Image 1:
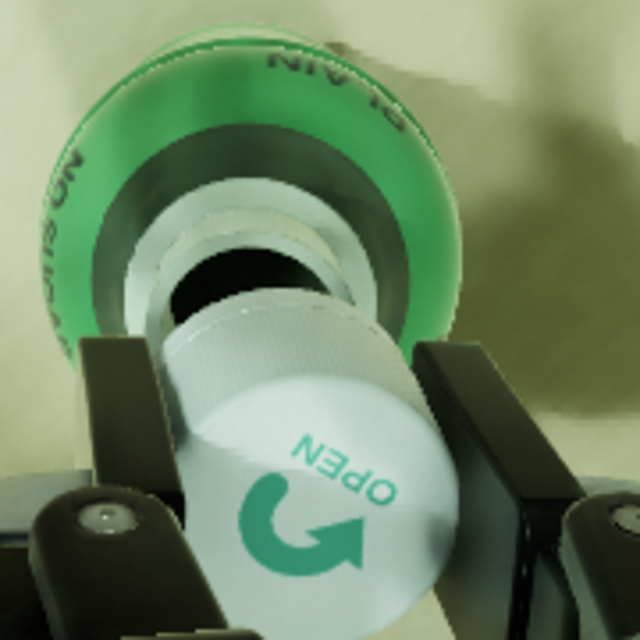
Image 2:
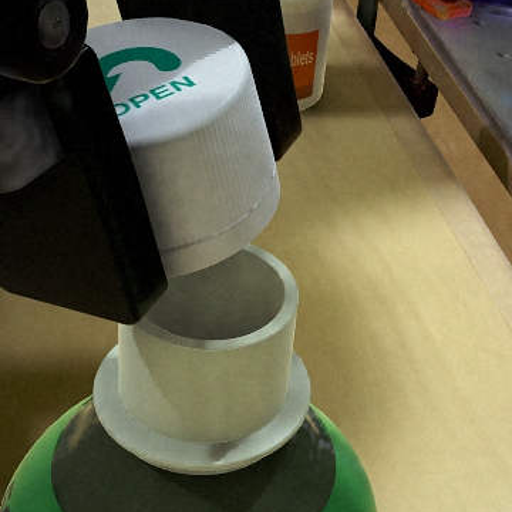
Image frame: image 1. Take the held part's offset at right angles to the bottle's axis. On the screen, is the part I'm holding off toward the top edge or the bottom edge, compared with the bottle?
bottom
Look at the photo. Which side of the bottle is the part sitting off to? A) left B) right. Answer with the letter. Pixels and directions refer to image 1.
B
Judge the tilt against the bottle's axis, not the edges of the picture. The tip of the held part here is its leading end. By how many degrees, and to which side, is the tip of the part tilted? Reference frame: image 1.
7.8° to the left
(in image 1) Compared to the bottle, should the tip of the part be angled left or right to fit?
Right.
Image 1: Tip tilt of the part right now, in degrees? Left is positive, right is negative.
+7.8°
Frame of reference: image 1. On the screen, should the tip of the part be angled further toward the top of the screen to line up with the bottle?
No
